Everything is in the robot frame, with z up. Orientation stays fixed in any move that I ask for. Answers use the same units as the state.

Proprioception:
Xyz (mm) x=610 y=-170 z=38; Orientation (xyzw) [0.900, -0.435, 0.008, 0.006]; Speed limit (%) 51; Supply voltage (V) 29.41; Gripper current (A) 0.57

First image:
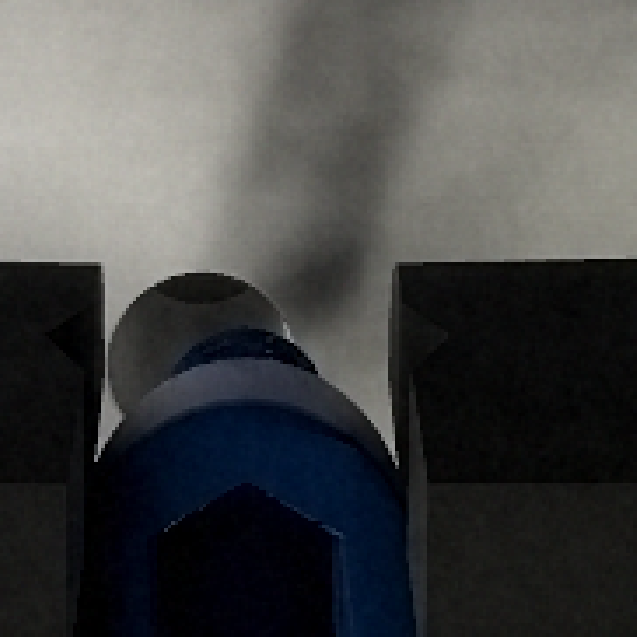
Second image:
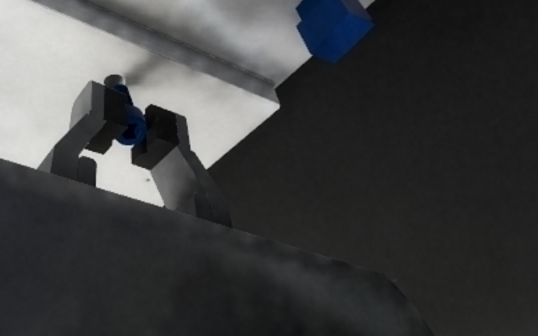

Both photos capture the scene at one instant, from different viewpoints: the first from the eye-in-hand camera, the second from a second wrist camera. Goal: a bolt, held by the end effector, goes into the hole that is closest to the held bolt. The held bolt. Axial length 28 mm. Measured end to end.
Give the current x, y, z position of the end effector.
x=610 y=-170 z=38
